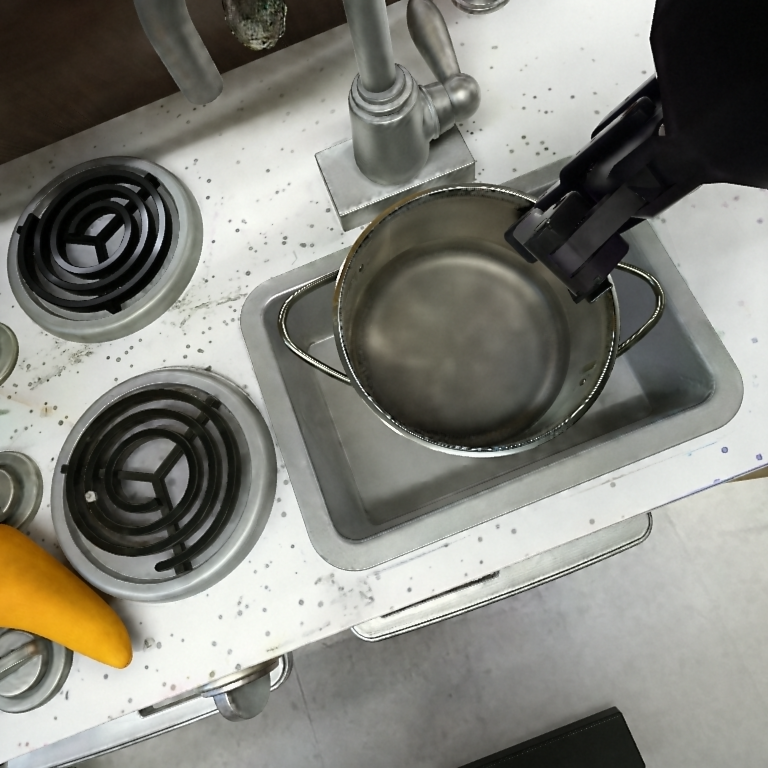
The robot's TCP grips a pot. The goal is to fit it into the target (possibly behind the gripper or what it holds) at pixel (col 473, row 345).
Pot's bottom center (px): (456, 347)
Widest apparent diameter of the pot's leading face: 185 px
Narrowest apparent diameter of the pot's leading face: 177 px
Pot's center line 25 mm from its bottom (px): (463, 335)
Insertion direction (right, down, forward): [0.12, 0.25, 0.96]
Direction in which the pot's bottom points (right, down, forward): [-0.01, 0.19, 0.98]
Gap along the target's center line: 13.7 mm
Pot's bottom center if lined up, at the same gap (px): (474, 337)
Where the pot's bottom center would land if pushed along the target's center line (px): (455, 355)
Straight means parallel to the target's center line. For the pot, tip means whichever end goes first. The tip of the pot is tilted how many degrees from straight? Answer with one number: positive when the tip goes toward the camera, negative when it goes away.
-3°
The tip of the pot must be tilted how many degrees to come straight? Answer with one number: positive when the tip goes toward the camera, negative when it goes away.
+3°
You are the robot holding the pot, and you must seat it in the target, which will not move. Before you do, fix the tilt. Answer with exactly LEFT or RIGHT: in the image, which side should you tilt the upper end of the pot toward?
LEFT
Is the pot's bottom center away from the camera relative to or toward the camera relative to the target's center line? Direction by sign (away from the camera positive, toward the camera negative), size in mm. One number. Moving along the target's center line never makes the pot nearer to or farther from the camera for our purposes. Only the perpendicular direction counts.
-6.5
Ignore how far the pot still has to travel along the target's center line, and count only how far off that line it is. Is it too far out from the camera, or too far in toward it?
Too far in toward the camera, 6.5 mm.
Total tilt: 8 degrees
